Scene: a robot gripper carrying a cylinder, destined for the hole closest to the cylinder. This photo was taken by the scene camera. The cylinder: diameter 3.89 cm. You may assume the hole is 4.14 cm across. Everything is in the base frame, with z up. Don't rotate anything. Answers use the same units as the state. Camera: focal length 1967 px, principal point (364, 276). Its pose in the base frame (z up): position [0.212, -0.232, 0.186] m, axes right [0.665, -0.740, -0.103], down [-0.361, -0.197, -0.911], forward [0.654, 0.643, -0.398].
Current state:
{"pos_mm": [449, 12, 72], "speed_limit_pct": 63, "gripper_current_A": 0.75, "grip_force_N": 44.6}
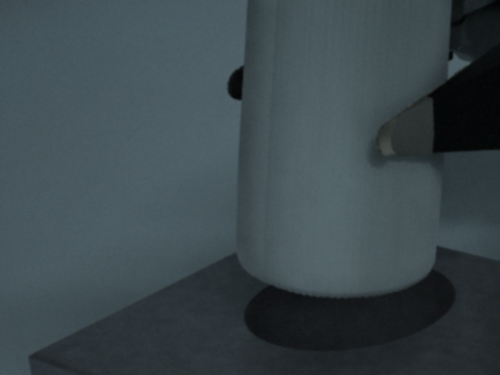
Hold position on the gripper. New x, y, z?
[449, 12, 72]
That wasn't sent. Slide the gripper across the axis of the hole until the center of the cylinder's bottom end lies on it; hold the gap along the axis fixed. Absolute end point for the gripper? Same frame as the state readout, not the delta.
[449, 10, 72]
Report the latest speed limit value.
63%
